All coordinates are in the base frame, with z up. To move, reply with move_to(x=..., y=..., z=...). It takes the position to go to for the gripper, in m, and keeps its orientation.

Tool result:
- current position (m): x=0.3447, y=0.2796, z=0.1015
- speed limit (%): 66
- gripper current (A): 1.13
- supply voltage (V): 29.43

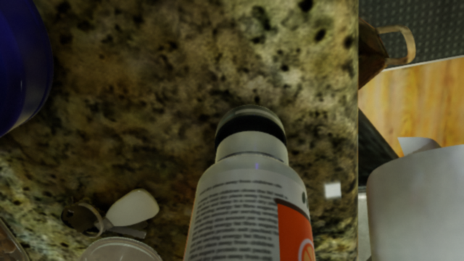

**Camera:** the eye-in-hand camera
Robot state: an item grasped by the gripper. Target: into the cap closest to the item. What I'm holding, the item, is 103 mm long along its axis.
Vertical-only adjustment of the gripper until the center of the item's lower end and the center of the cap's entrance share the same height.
move_to(x=0.3447, y=0.2796, z=0.0933)
